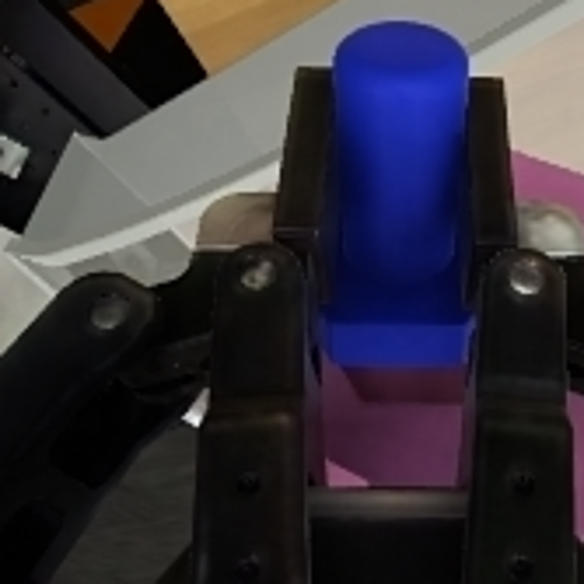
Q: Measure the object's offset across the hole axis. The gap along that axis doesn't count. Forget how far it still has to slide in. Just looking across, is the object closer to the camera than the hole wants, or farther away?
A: closer
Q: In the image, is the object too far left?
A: Yes
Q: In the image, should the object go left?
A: No
